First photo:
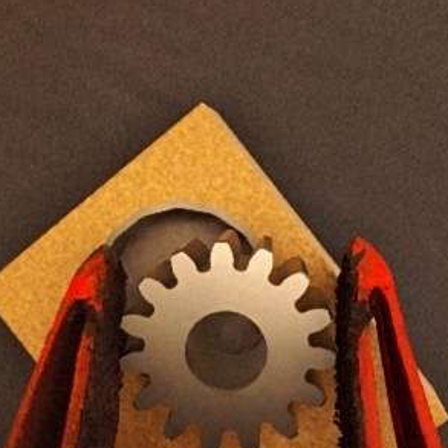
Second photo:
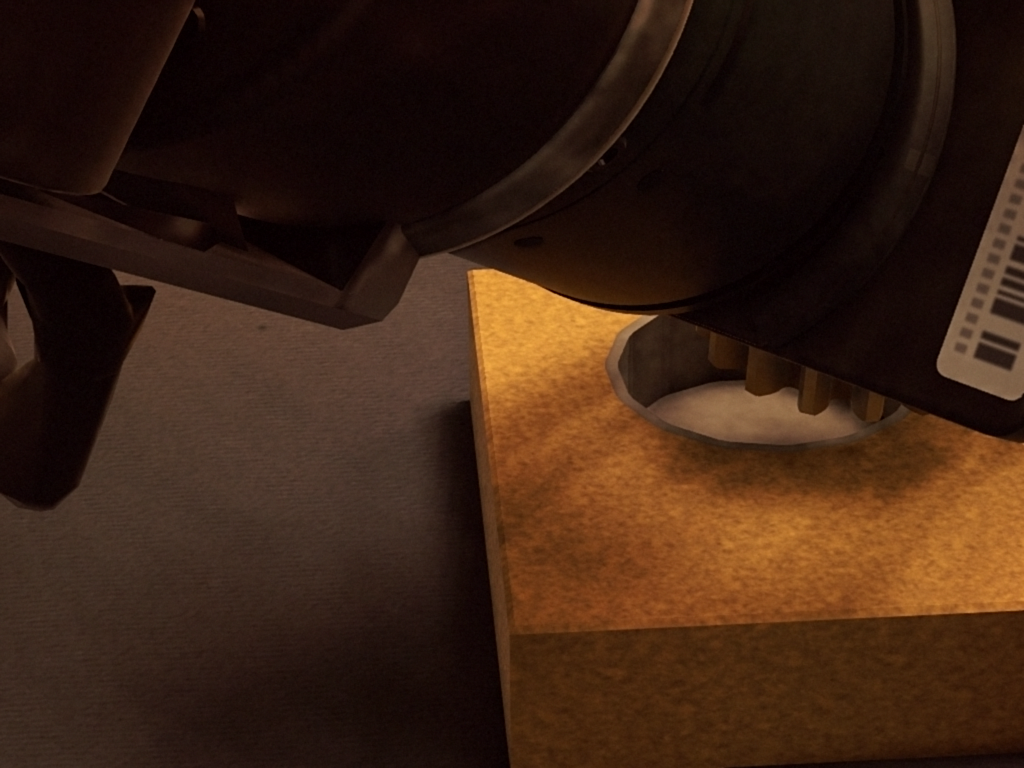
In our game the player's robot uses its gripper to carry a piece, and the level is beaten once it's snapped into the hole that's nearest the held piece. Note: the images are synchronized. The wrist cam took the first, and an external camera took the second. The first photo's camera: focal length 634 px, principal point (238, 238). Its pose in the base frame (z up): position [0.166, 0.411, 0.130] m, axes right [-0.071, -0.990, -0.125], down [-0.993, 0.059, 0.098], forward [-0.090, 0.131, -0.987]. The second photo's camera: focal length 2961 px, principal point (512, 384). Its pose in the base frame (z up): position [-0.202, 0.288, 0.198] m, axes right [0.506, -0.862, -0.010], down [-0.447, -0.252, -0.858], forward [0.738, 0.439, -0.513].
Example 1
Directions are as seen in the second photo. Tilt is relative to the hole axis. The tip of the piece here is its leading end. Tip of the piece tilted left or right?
Left

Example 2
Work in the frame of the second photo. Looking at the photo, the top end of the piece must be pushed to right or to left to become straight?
left

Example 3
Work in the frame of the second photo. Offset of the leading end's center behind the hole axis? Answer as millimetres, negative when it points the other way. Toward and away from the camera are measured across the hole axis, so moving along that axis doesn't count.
-10.2

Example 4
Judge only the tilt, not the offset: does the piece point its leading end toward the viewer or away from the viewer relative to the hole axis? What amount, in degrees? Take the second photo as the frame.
away, 2°

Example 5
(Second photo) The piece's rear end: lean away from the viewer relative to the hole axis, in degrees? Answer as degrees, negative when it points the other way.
-2

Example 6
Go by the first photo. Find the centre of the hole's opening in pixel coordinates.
(181, 295)

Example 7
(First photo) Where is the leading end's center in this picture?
(234, 321)

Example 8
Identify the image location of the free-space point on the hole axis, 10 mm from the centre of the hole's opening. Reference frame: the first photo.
(172, 303)

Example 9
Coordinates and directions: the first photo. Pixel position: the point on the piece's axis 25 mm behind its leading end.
(226, 351)

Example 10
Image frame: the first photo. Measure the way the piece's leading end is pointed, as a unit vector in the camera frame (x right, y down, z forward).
[0.06, -0.09, 0.99]

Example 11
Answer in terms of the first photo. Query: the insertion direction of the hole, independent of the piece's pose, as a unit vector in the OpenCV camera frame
[0.12, -0.10, 0.99]

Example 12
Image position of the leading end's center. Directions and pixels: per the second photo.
(845, 340)

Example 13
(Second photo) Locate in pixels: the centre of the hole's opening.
(766, 366)

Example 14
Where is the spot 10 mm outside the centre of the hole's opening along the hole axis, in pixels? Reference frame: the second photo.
(769, 306)

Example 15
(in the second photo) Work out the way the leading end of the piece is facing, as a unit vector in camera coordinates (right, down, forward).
[-0.05, 0.84, 0.54]

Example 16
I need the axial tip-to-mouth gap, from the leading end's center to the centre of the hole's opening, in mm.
10.9 mm

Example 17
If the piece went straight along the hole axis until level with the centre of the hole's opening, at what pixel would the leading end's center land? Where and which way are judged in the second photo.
(842, 405)

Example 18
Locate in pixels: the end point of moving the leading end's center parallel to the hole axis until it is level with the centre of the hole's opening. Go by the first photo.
(240, 311)
